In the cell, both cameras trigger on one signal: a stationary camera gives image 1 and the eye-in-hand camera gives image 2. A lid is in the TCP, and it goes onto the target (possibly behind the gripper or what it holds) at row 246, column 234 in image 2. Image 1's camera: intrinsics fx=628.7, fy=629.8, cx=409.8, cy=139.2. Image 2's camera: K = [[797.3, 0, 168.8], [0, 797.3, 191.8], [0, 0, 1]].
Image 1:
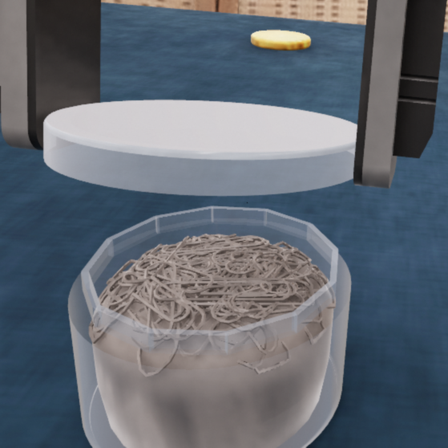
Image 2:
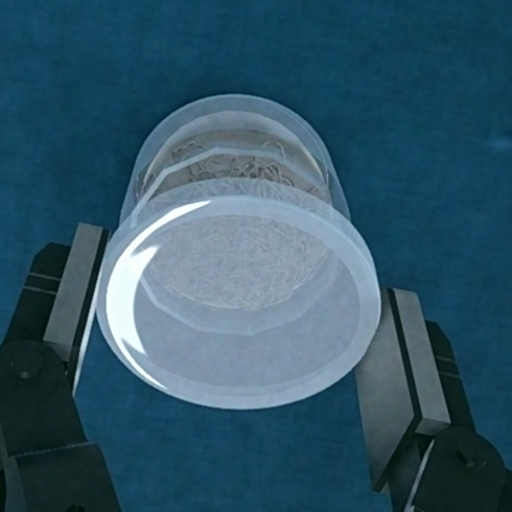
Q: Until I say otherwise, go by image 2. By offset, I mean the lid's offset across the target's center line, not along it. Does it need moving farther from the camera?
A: Yes.

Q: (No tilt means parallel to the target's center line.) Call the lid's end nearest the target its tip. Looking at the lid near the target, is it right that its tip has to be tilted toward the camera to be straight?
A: No

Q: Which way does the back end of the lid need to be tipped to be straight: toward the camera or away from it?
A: The back end needs to be tipped toward the camera.

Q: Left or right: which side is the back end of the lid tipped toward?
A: Left

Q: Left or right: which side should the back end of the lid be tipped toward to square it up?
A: Right
